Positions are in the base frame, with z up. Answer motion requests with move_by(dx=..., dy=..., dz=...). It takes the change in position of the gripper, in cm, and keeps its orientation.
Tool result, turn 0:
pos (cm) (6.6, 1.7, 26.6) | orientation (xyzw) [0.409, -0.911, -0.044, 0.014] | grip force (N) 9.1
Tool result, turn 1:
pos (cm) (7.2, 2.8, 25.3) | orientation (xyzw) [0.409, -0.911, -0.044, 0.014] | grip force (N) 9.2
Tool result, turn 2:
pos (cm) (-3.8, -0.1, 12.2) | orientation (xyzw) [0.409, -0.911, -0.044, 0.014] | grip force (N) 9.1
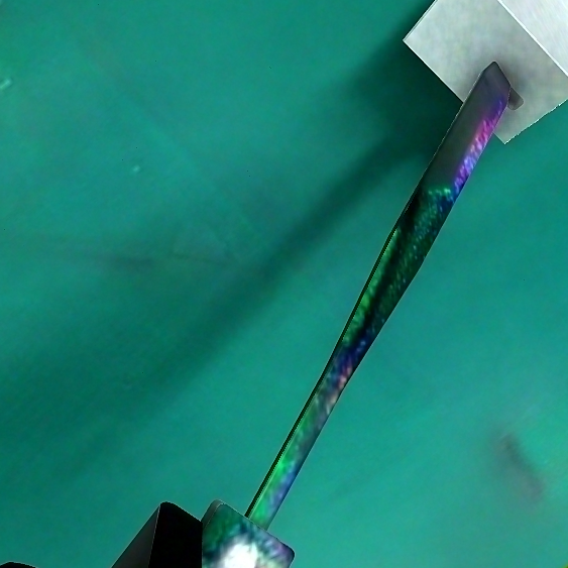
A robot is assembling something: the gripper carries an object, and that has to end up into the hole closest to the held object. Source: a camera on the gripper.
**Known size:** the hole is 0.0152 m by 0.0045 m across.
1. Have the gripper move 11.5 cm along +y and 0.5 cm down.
move_by(dx=0.0, dy=11.5, dz=-0.5)
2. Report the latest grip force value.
9.1 N
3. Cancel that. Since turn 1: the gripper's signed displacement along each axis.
(-11.0, -2.9, -13.1)
